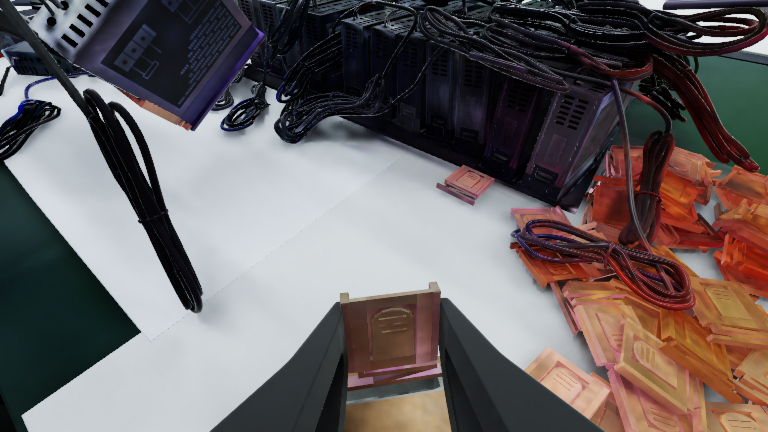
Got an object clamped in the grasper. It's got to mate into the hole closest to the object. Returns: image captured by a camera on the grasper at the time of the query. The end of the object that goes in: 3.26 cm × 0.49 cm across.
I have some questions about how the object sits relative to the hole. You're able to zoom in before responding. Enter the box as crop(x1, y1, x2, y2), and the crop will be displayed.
crop(320, 232, 520, 432)
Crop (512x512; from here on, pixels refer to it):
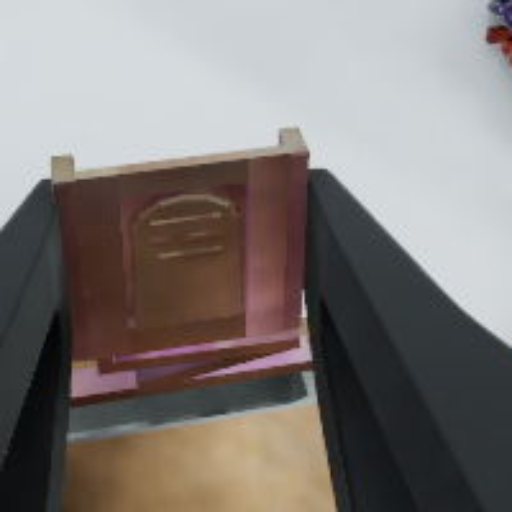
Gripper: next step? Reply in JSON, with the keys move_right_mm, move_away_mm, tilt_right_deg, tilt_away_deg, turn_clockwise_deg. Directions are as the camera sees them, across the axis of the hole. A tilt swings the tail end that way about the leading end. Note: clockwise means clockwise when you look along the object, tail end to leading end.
{"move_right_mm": -2.9, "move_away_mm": 0.3, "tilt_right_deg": 0, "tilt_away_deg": 0, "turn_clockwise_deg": 0}
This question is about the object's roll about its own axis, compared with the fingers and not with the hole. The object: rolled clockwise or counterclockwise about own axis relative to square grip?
Counterclockwise
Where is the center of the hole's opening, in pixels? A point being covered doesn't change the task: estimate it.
[165, 392]
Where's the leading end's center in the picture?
[187, 376]
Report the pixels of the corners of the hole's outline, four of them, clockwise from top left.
[25, 384], [291, 344], [310, 400], [25, 446]
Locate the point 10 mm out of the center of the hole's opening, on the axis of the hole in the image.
[162, 338]
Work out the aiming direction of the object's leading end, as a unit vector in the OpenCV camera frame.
[0.03, 0.90, 0.44]
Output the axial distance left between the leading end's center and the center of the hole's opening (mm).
3.2
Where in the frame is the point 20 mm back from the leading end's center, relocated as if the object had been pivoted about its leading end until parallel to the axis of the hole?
[182, 261]
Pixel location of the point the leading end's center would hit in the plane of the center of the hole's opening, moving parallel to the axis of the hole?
[187, 393]
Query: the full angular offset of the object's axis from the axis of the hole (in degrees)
0.2
